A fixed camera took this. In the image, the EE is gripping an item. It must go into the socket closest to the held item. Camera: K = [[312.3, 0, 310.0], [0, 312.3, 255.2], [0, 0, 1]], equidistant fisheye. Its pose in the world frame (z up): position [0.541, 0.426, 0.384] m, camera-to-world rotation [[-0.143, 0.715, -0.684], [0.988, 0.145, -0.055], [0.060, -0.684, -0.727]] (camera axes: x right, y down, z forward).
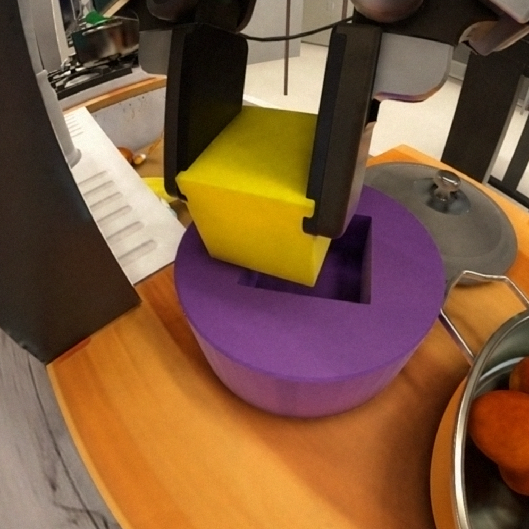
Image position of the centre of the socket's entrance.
x=312, y=246
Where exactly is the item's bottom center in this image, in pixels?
x=280, y=227
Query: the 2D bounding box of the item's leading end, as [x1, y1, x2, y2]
[210, 182, 344, 288]
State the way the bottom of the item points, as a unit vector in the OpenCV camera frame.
[0.01, 0.55, 0.84]
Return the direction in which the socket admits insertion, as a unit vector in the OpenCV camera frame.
[-0.06, 0.68, 0.73]
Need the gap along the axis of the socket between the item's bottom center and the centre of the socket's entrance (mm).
3.4 mm
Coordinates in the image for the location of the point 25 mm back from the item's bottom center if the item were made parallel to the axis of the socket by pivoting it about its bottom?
x=280, y=145
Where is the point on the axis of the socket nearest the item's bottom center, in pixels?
x=313, y=237
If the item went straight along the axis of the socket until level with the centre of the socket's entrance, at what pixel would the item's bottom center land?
x=280, y=236
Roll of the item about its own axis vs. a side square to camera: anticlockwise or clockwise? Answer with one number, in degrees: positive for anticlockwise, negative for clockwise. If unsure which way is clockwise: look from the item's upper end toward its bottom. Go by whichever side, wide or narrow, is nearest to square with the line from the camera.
-28
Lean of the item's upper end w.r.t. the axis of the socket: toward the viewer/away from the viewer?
Toward
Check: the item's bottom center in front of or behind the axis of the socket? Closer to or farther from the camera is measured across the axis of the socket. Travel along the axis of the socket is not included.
Behind
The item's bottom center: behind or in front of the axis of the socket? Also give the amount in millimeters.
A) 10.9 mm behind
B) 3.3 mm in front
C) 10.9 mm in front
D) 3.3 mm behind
D
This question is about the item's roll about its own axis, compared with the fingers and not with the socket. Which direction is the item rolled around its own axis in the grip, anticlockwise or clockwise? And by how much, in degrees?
0 degrees
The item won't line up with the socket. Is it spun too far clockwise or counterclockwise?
It's spun 10° too far clockwise.
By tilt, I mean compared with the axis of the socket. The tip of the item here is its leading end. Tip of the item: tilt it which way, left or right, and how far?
4° to the left
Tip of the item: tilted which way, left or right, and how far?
4° to the right
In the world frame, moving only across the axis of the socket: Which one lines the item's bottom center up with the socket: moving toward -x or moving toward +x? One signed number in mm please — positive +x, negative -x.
1.9
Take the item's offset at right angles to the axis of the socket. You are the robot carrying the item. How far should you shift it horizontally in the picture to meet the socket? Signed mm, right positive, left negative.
+9.1 mm
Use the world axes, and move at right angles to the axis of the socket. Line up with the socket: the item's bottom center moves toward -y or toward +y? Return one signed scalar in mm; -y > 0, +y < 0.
-9.4
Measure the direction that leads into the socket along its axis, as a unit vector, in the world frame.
[0.00, 0.00, -1.00]
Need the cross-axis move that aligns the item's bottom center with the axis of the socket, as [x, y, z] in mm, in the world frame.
[1.9, 9.4, 0.0]
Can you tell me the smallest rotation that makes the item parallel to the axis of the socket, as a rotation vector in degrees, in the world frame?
[-3, -10, 0]
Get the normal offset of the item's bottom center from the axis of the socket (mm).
9.6 mm
